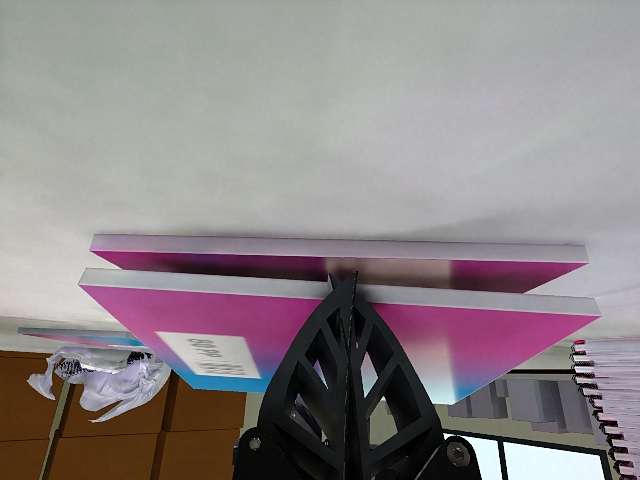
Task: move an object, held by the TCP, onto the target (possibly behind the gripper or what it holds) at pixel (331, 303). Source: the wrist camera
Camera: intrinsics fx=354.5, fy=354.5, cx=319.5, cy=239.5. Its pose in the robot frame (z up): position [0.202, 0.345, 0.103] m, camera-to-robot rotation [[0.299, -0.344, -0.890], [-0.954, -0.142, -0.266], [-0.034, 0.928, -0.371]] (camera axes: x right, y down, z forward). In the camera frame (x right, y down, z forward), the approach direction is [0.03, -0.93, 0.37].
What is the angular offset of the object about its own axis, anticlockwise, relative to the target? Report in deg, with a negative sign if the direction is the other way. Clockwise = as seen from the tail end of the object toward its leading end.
-2
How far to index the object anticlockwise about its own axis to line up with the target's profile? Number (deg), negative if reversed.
2
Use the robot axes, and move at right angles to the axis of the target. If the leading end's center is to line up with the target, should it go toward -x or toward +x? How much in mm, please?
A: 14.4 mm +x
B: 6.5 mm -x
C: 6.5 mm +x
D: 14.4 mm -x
B
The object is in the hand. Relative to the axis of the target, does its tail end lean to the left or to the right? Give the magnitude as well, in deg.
1° left
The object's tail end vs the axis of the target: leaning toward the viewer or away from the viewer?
Toward
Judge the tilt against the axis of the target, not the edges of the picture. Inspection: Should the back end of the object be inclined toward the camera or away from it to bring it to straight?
The back end should be inclined 14° away from the camera.
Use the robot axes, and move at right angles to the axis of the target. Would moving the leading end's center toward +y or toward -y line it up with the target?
-y
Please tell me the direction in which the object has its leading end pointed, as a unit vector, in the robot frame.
[-0.22, -0.09, -0.97]
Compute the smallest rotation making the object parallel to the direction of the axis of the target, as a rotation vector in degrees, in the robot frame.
[5, -13, 0]
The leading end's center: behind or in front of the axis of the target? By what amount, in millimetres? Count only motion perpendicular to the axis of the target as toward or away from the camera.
Can't tell exactly from this view: probably between 14.0 mm in front and 1.0 mm in front. I'd look again from closer, or from another side.
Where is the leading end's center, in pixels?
(328, 351)
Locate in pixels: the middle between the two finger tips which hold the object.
(342, 282)
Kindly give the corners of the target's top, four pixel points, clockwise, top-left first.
(87, 250), (591, 262), (446, 328), (217, 321)
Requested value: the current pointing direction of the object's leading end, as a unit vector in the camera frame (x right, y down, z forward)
[0.05, -0.82, 0.58]
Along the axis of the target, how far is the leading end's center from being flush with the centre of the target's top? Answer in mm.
29.2 mm
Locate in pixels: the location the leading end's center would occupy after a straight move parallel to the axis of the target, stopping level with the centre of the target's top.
(329, 301)
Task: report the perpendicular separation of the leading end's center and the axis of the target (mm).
7.3
